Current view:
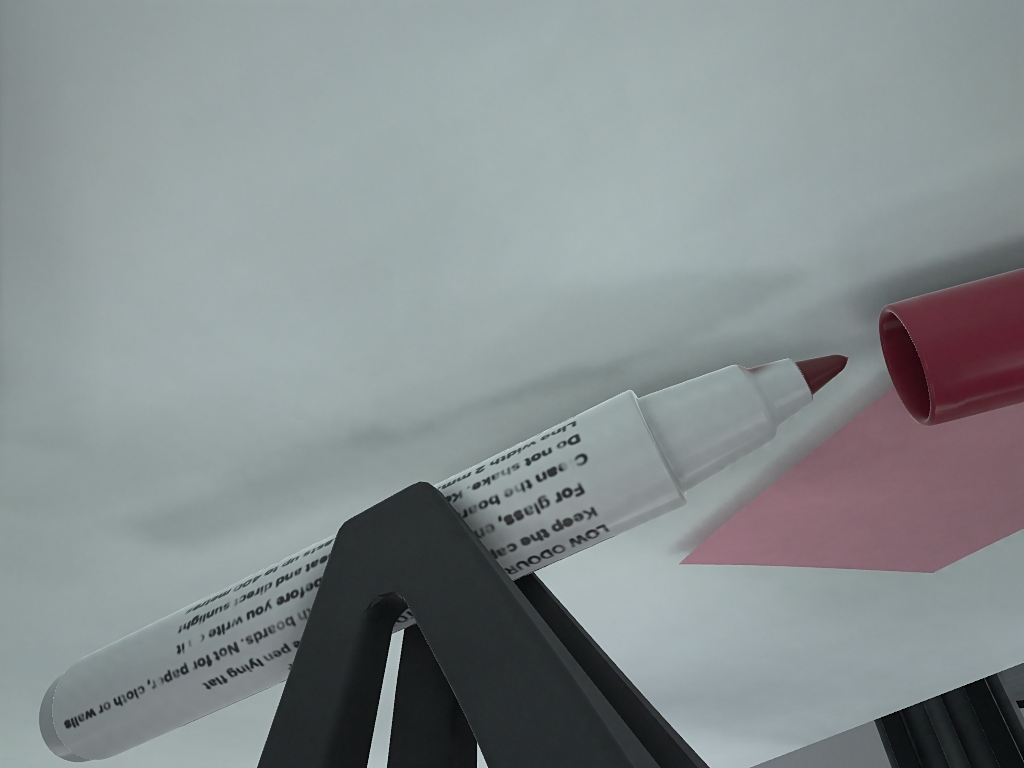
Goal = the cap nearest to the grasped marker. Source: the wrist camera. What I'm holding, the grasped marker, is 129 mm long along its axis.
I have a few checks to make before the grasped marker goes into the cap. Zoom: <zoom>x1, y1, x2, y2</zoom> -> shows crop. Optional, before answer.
<zoom>600, 120, 980, 500</zoom>
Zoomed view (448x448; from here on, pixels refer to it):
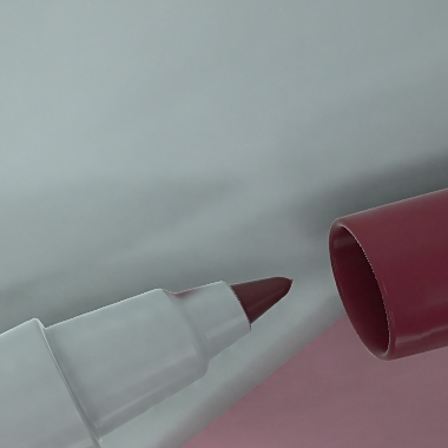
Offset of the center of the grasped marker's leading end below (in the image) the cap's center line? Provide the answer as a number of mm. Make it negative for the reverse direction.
-3
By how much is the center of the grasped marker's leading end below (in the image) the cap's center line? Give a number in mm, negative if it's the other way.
-3
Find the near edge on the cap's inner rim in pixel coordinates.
(378, 285)
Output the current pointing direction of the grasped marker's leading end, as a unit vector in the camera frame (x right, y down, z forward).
[0.87, -0.45, -0.21]
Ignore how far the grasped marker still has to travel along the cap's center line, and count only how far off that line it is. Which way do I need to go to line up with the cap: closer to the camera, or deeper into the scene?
Deeper into the scene.
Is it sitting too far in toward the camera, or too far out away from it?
Too far in toward the camera
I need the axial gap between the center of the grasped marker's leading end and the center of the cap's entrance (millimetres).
6 mm
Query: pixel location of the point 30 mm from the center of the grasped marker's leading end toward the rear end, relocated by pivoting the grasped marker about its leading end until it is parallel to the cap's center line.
(13, 356)
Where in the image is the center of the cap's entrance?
(357, 290)
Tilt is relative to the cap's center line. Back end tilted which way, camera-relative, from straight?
Toward the camera.
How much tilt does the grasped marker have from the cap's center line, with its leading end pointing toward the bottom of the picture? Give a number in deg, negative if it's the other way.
-10
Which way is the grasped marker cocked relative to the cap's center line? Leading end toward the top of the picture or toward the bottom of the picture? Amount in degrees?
Up, 10°
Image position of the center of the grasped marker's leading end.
(293, 279)
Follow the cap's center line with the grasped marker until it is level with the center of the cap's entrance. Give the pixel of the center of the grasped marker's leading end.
(357, 262)
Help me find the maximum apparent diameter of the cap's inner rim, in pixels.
133 px
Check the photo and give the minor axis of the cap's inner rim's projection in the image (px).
38 px
